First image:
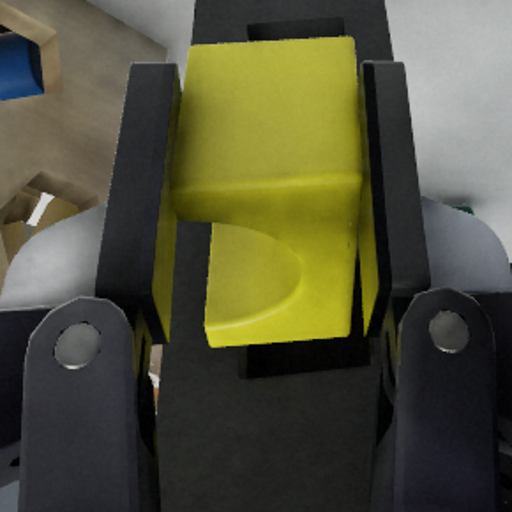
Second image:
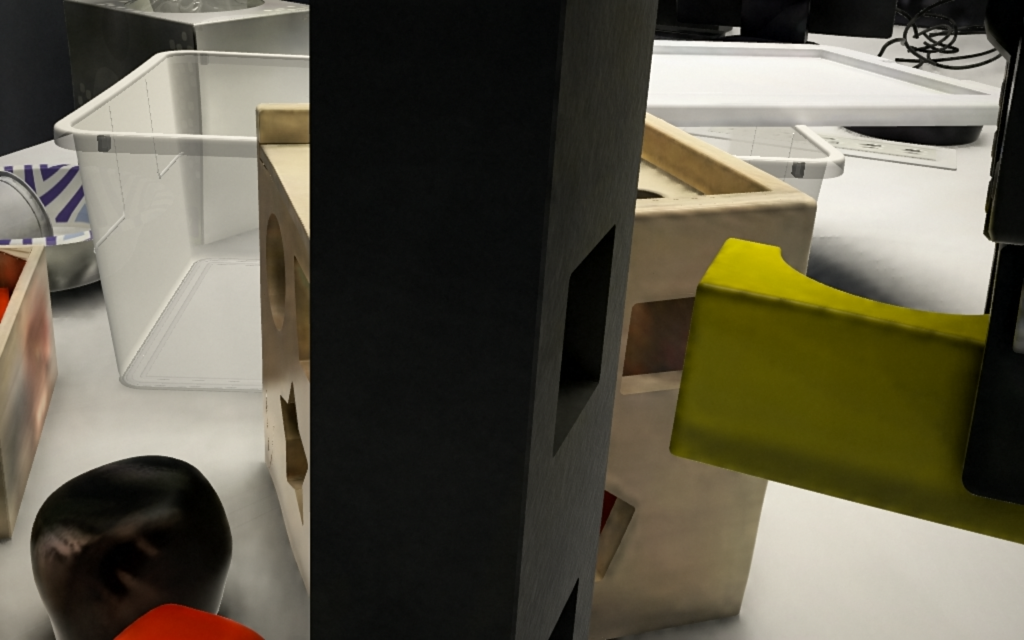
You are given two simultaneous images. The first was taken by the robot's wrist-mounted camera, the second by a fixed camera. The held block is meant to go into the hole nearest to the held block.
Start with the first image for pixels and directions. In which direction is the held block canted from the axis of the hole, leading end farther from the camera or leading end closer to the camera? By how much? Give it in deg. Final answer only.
closer, 2 degrees
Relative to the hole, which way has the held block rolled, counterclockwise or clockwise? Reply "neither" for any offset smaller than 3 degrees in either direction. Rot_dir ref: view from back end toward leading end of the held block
neither
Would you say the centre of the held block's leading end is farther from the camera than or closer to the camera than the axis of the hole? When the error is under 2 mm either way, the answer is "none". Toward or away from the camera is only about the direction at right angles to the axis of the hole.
none
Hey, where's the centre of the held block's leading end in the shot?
x=281, y=272
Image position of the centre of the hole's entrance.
x=305, y=300
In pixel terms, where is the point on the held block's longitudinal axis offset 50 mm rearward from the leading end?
x=269, y=141
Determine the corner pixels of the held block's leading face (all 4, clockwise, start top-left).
x=218, y=212, x=343, y=206, x=352, y=340, x=208, y=349
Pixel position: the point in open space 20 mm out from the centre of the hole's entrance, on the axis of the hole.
x=302, y=264
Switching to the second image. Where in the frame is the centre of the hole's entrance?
x=585, y=336
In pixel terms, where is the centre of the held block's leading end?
x=697, y=341
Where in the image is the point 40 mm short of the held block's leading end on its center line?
x=936, y=392
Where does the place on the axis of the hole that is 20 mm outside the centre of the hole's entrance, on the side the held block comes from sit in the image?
x=697, y=357
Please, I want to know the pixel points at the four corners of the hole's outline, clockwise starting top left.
x=616, y=223, x=599, y=387, x=552, y=459, x=568, y=273
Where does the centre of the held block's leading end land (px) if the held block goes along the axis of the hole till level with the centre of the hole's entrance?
x=592, y=322
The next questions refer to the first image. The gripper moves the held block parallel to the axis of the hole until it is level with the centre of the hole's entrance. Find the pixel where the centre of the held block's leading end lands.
x=286, y=306
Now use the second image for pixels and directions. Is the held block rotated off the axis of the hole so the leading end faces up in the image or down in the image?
up
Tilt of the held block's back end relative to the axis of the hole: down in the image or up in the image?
down
